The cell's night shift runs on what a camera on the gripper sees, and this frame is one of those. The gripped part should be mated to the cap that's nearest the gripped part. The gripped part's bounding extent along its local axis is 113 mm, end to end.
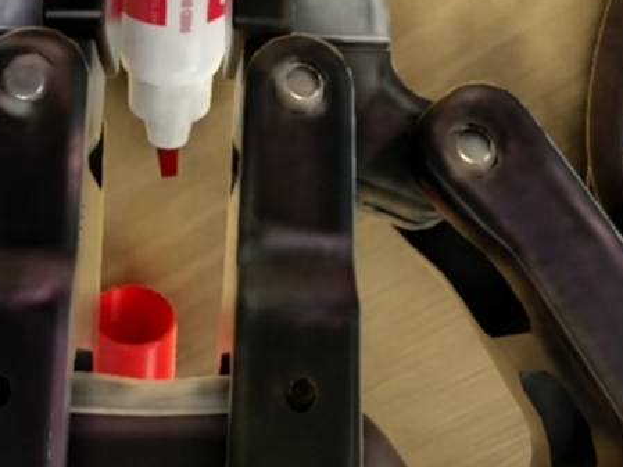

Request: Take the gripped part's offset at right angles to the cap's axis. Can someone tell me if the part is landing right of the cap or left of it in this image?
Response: It's landing right of it.

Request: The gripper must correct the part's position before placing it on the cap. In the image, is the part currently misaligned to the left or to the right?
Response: To the right

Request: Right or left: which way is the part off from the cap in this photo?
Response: It's off to the right.

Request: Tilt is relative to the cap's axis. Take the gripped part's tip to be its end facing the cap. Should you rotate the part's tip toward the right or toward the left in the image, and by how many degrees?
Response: Toward the left, 4°

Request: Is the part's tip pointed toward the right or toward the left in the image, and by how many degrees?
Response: Toward the right, 4°

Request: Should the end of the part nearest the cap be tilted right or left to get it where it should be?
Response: left

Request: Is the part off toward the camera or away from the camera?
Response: away from the camera
